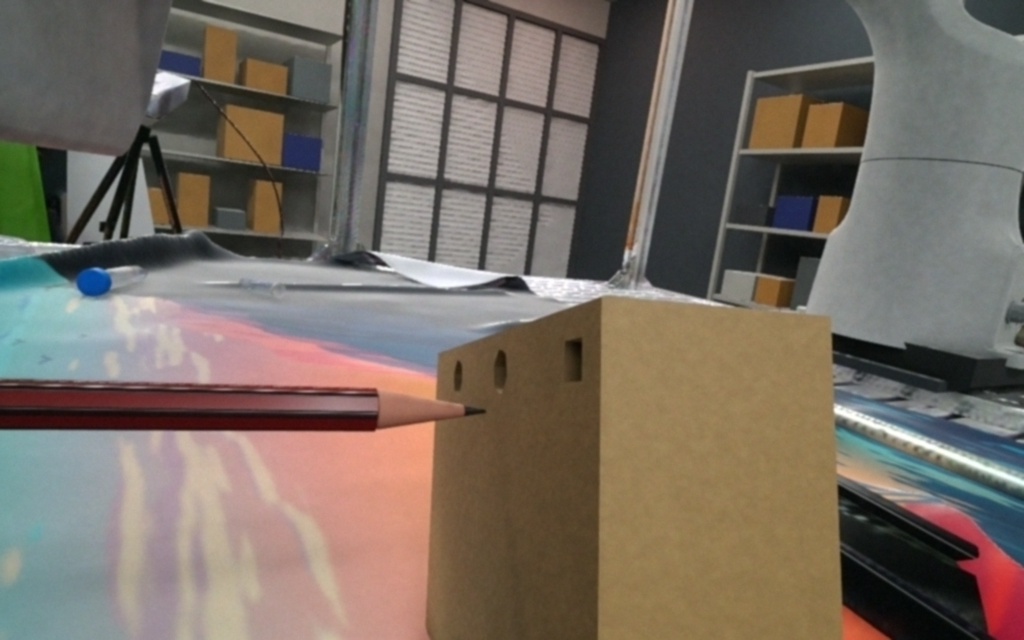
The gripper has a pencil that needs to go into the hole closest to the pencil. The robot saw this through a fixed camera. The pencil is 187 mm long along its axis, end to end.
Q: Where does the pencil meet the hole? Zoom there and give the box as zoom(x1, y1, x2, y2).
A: zoom(310, 290, 560, 540)
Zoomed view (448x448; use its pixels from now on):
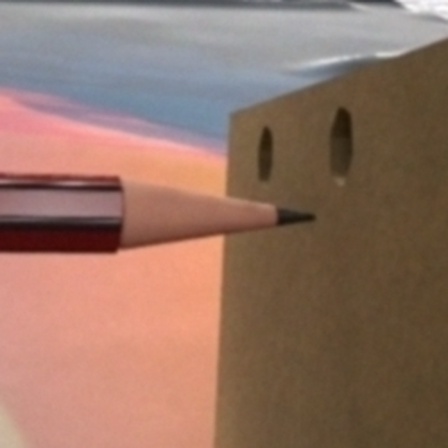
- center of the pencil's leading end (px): (315,217)
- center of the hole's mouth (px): (340,145)
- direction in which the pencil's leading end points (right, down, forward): [0.95, 0.06, 0.31]
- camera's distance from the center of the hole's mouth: 11.1 cm
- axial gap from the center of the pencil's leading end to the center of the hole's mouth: 1.7 mm
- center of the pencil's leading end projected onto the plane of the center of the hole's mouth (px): (332,217)
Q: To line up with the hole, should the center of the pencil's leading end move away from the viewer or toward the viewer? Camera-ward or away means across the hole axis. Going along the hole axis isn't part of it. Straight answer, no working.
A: toward
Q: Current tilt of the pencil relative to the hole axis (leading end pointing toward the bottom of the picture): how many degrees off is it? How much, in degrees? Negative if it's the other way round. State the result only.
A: -1
